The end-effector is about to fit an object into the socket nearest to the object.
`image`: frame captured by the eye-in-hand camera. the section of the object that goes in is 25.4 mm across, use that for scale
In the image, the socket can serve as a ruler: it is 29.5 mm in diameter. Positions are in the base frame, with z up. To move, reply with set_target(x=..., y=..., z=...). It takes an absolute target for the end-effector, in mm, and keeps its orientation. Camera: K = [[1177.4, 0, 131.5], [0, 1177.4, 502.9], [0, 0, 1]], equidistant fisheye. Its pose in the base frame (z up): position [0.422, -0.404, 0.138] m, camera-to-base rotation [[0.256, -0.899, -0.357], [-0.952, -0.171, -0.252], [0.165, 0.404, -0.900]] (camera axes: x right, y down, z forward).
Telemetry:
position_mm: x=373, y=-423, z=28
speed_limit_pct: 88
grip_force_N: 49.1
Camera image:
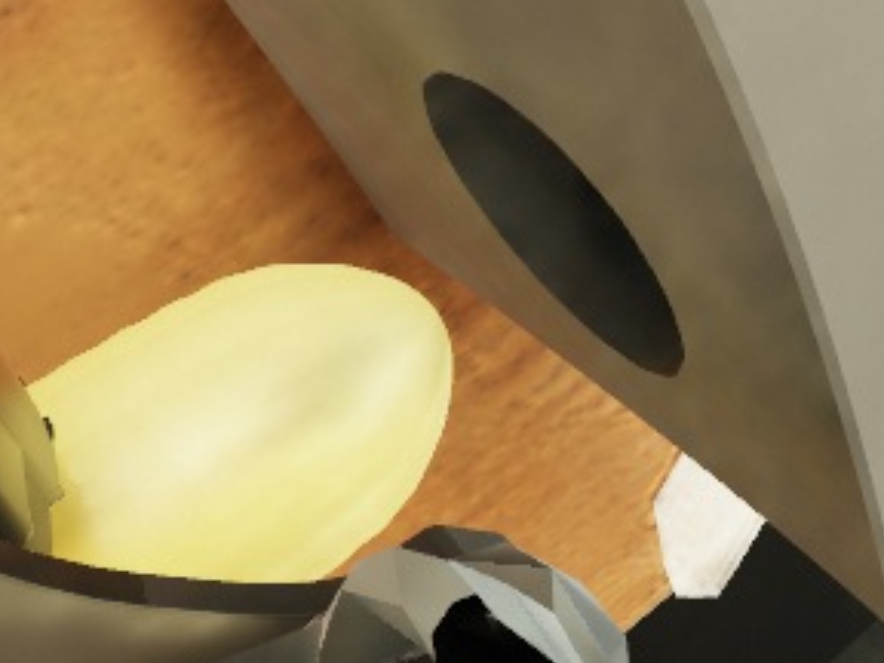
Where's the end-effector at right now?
x=373, y=-423, z=28
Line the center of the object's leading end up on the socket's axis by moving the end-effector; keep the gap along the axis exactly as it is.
set_target(x=377, y=-418, z=42)
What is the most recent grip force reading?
49.1 N
